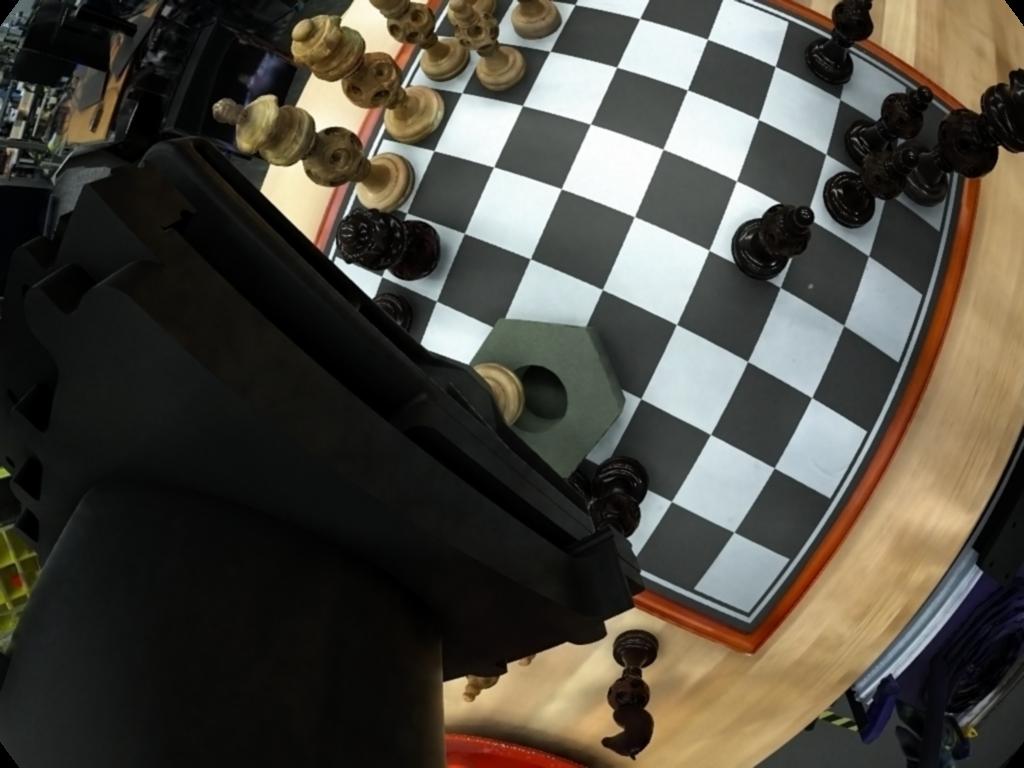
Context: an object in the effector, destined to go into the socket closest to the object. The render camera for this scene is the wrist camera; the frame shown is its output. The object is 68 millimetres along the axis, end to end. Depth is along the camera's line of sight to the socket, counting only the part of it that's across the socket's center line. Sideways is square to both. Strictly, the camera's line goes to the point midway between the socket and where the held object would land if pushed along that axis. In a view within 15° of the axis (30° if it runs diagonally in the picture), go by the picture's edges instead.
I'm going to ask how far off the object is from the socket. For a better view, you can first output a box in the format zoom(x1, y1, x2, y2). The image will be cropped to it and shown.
zoom(390, 290, 620, 520)
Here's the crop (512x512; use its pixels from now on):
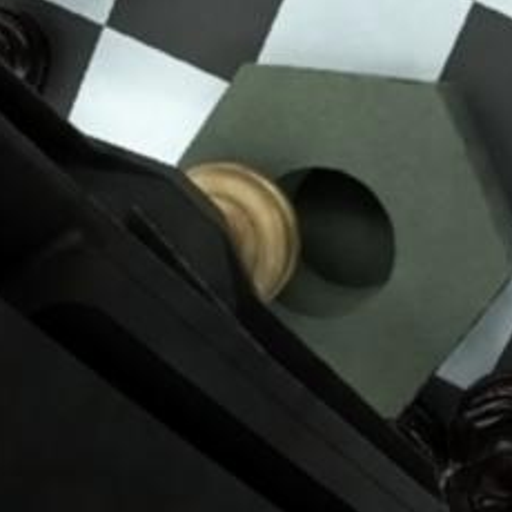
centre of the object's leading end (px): (232, 234)
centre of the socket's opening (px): (320, 243)
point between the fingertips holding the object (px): (134, 234)
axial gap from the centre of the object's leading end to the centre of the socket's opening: 4.7 mm
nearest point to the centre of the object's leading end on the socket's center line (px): (313, 247)
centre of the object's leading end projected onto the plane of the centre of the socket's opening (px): (240, 231)

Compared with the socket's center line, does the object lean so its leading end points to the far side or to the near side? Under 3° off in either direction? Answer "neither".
neither

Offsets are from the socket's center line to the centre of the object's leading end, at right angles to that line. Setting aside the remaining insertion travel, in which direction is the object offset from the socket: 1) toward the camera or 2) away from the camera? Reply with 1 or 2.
2

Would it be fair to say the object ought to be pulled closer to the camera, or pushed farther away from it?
pulled

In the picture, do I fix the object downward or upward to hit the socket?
Fix it downward in the picture.

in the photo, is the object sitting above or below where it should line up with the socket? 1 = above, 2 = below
1
